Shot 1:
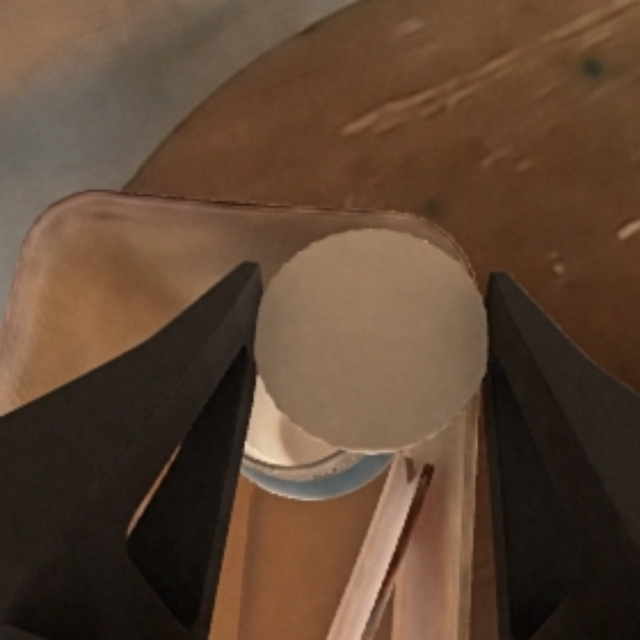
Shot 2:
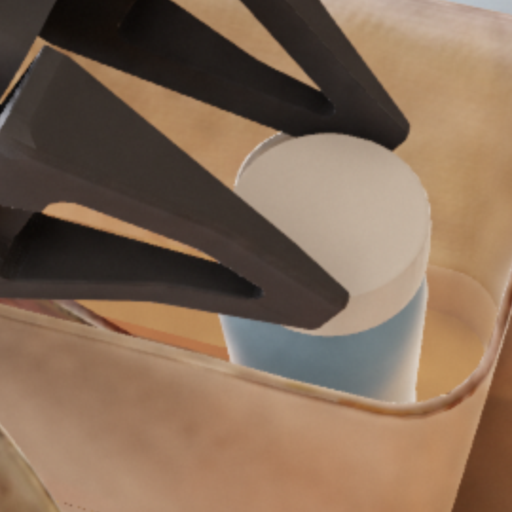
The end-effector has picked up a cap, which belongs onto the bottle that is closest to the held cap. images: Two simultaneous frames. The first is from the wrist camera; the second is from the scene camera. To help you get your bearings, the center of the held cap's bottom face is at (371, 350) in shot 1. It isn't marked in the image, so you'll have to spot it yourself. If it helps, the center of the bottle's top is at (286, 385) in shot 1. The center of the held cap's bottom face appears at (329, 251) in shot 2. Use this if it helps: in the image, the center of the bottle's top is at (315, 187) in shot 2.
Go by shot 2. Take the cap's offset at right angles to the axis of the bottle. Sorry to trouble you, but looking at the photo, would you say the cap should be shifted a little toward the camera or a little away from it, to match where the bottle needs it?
away
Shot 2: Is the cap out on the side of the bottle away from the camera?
No
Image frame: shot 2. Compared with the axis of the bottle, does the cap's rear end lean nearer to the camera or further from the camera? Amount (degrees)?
1.1 deg nearer
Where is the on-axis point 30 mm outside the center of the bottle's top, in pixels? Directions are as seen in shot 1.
(258, 360)
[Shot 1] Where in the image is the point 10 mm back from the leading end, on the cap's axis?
(371, 339)
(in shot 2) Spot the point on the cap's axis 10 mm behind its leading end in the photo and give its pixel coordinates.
(329, 223)
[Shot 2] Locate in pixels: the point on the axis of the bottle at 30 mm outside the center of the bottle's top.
(310, 95)
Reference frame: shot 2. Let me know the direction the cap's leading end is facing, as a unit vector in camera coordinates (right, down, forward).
[-0.02, 0.50, 0.87]
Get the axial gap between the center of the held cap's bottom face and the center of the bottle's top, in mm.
1.0
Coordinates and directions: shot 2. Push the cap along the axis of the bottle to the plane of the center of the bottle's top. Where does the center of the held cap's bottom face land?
(329, 254)
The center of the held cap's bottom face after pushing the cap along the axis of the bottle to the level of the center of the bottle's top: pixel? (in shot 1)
(371, 351)
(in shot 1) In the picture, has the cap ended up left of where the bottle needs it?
No
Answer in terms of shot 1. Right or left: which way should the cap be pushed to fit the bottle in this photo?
It should be pushed to the left.
